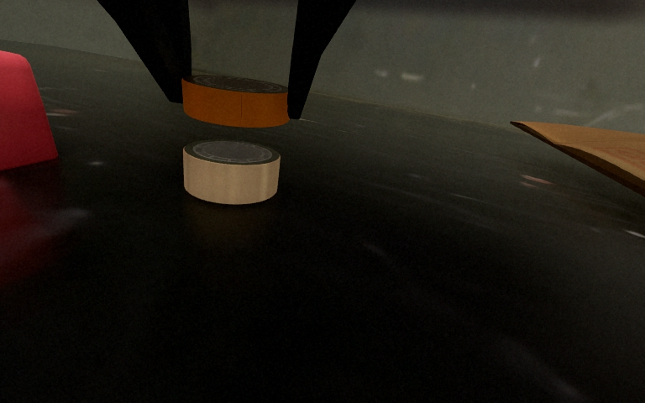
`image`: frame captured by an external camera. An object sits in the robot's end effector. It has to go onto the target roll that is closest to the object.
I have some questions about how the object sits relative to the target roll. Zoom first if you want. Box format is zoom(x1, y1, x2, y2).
zoom(140, 10, 350, 220)
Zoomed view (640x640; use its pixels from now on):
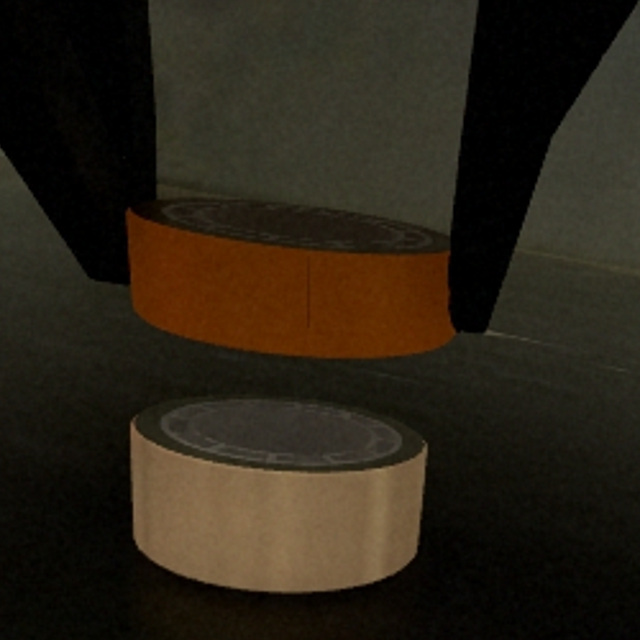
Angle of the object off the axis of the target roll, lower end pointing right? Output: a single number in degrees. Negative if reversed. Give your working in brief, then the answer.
Lower end at [301, 317]
10 mm back along its center line: [302, 241]
If it were straight, that would be at [304, 241]
The difference has a component of 2.2 px left
At about 7.79 px/mm, that's 2.2 / 7.79 = 0.3 mm
Its rear end leans asin(0.3 / 10) = 2° that way, so its lower end points right
Answer: +2
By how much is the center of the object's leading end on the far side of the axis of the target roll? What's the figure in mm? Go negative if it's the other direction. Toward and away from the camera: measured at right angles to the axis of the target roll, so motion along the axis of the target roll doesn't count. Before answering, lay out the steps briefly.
Lower end at [301, 317], target roll at [285, 429]
Gap along the axis ≈ 17.1 mm
Pushed straight on, it lands at [296, 436]
Its miss has a component of 6.6 px to the near side
Scale that way ≈ 1.82 px/mm
Offset = 6.6 / 1.82 = 3.6 mm
Answer: -3.6
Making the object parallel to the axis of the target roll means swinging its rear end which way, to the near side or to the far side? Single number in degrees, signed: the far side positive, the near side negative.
+4
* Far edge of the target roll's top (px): [287, 396]
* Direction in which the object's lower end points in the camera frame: [-0.14, 0.88, 0.45]
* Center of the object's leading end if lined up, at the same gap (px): [289, 311]
